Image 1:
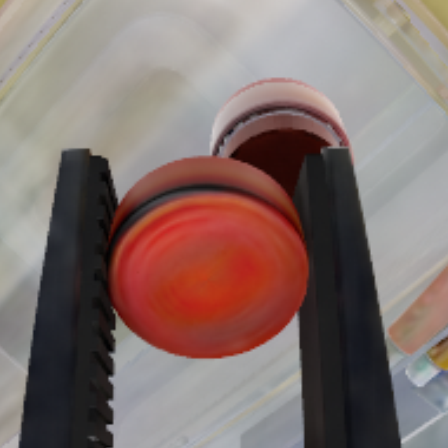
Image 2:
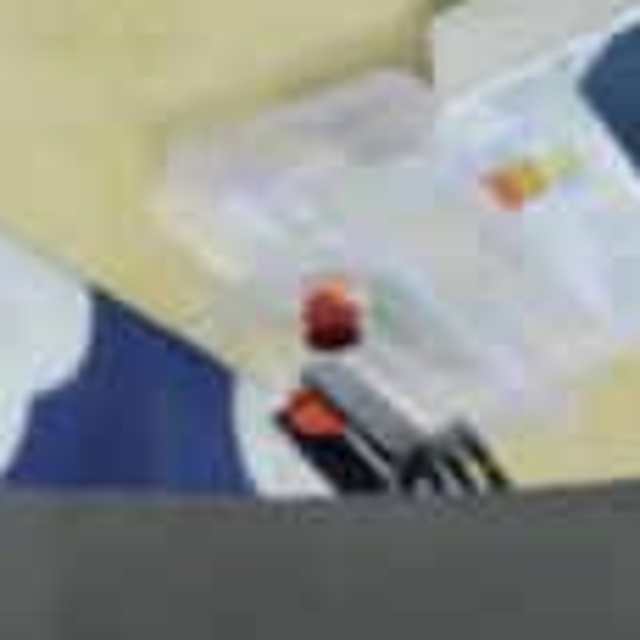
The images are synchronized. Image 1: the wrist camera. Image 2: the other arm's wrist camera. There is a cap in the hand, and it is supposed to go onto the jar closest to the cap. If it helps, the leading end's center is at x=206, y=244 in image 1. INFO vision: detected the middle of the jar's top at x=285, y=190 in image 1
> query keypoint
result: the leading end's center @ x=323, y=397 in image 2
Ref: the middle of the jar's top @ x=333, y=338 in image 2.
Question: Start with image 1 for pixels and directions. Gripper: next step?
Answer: Swing the cap's rear end 3 degrees left, pivoting on its leading end. Move the cap 15.2 mm right and 2.2 mm farther from the camera. Then guide it straight on.
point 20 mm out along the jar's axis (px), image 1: x=291, y=237
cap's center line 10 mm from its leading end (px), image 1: x=206, y=275
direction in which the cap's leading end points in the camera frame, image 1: [-0.02, -0.45, 0.89]
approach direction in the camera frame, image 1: [0.04, -0.46, 0.89]
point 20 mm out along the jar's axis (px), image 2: x=336, y=373
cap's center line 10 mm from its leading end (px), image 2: x=325, y=414
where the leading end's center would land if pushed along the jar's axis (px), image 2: x=320, y=353
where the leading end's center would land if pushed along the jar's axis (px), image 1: x=211, y=183
